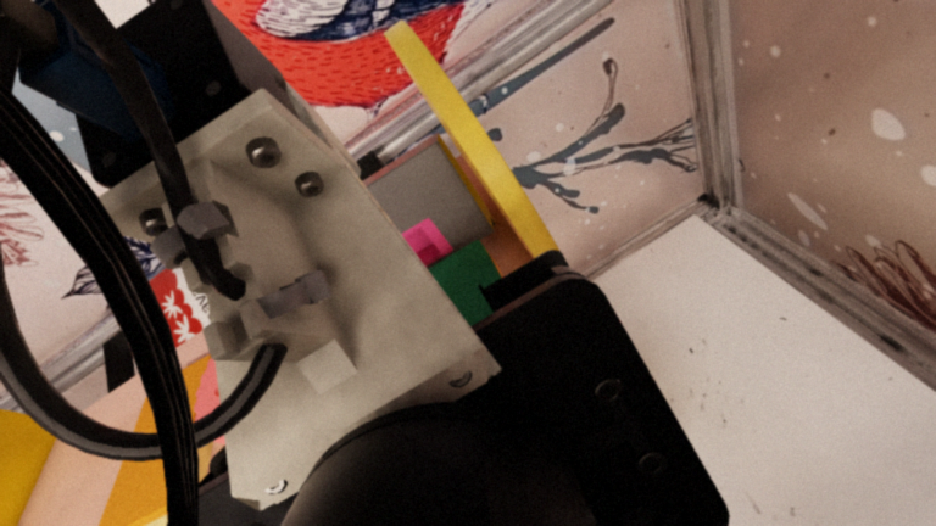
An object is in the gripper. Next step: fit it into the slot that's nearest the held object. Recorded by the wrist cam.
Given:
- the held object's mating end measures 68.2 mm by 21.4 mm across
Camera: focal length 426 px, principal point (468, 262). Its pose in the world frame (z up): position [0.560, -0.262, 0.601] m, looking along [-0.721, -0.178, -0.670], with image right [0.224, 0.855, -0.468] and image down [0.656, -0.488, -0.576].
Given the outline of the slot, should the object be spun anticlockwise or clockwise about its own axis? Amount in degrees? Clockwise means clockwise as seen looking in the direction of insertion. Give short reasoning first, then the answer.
Across its leading end, its midline runs from (391, 310) to (488, 251)
Matched to the slot, that would run from (391, 310) to (487, 250)
So it's rolled about 1° clockwise
Answer: Anticlockwise, 1°

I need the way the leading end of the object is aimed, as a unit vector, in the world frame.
[-0.93, -0.11, -0.35]

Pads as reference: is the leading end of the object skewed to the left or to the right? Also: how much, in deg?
Hard to tell from this view: probably between 5° left and 32° right. I'd look again from closer, or from another side.

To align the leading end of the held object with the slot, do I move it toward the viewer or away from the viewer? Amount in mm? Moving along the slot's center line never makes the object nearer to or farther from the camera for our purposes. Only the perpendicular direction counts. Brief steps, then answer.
Leading end at (439, 280), slot at (386, 266)
Gap along the axis ≈ 24.0 mm
Pushed straight in, it lands at (439, 263)
Its miss has a component of 10.2 px toward the viewer
Scale that way ≈ 1.4 px/mm
Offset = 10.2 / 1.4 = 7.3 mm
Answer: Away, 7.3 mm

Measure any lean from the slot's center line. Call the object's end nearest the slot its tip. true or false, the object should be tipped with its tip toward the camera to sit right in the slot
true

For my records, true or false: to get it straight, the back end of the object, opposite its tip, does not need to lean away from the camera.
False

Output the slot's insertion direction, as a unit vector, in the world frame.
[-0.94, 0.00, -0.33]

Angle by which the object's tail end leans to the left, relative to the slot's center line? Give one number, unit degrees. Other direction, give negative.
-4

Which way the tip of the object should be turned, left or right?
It should be turned to the right.

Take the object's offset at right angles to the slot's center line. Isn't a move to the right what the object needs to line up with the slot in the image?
No

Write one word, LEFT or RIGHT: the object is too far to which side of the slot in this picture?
RIGHT

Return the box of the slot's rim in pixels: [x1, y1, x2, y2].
[332, 225, 441, 304]

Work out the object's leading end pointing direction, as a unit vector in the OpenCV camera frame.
[-0.14, -0.35, 0.92]
